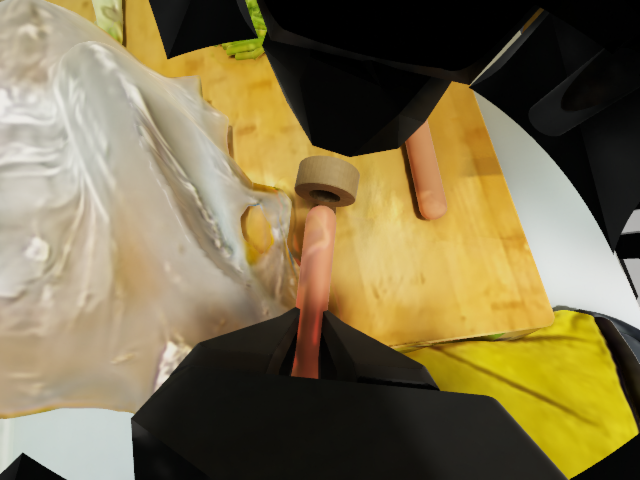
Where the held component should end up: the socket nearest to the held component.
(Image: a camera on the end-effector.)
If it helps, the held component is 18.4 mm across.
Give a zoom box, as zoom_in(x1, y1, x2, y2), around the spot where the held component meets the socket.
zoom_in(240, 150, 430, 340)
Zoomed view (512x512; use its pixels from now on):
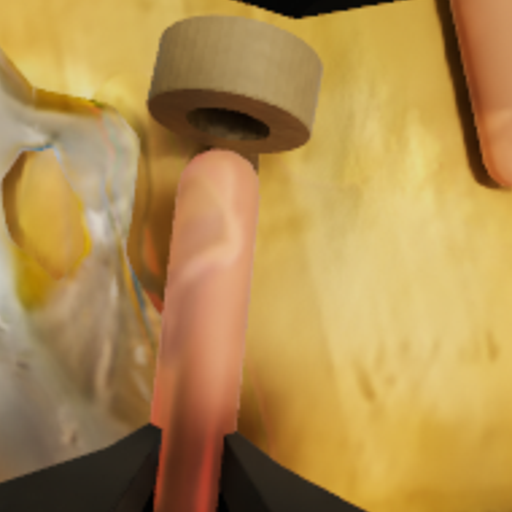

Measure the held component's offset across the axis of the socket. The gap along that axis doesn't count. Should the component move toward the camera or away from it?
away

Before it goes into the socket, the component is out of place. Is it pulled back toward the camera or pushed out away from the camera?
Pulled back

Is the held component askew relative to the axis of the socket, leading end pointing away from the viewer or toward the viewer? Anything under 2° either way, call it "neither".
neither

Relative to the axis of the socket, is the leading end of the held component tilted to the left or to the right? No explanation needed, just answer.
Left

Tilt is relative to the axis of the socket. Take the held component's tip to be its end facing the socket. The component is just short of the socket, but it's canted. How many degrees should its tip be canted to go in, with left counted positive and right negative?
-5°

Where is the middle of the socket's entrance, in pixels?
(228, 125)

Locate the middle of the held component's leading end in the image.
(223, 150)

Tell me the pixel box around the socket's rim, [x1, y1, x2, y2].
[186, 107, 270, 140]

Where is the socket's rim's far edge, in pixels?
(225, 138)

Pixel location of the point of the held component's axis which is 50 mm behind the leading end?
(199, 372)

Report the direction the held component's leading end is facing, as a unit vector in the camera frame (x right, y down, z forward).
[0.11, -0.99, 0.10]

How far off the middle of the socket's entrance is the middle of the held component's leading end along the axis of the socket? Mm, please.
6.9 mm

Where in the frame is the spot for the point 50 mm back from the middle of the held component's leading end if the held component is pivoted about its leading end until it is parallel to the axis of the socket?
(180, 370)

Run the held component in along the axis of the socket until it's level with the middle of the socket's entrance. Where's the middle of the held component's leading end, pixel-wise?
(229, 121)

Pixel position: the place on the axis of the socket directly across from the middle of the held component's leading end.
(222, 153)
